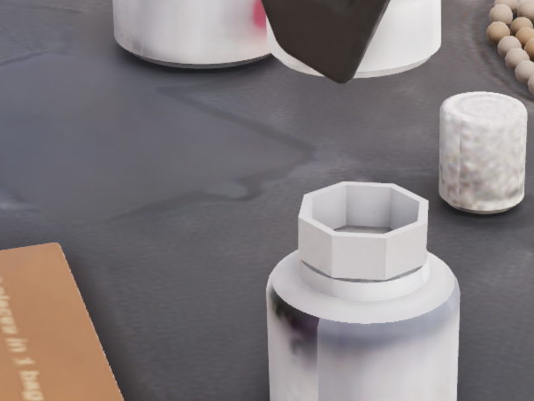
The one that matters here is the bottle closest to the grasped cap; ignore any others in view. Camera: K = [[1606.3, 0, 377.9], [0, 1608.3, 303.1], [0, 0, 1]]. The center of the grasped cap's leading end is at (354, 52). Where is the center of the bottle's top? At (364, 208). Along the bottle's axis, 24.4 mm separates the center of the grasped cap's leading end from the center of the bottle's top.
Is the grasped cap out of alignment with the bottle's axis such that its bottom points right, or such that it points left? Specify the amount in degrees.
right, 2°

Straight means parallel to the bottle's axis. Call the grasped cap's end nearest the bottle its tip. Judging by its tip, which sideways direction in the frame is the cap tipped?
Right

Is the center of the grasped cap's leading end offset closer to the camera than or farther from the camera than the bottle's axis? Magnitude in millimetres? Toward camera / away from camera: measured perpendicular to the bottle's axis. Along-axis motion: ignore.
farther, 6 mm

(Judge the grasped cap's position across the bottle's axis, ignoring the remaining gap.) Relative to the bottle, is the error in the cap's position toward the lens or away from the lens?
Away from the lens

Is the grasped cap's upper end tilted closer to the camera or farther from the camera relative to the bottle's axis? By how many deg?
farther, 1°
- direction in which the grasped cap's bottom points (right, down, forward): [0.02, 0.88, 0.47]
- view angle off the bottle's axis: 65°
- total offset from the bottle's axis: 6 mm
